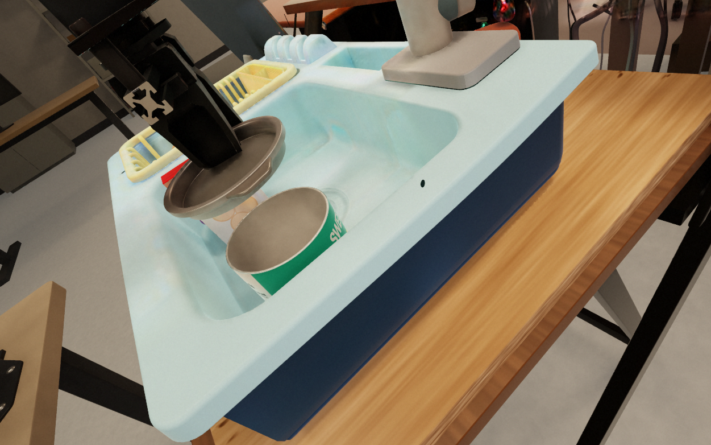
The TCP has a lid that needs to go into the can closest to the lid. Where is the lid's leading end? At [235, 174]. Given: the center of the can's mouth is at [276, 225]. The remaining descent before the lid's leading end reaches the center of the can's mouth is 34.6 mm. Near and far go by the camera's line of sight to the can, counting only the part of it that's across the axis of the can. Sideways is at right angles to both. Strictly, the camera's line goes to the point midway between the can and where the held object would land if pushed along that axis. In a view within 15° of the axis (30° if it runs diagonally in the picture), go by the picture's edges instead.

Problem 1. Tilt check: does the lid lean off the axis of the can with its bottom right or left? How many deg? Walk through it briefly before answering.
Bottom at [235, 174]
10 mm back along its center line: [219, 157]
If it were straight, that would be at [221, 157]
The difference has a component of 1.4 px left
At about 2.35 px/mm, that's 1.4 / 2.35 = 0.6 mm
Its tail end leans asin(0.6 / 10) = 3° that way, so its bottom points right
Answer: Right, 3 degrees
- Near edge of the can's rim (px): [297, 252]
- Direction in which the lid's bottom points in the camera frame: [0.42, 0.63, 0.65]
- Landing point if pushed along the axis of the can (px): [275, 225]
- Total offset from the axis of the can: 0.4 mm
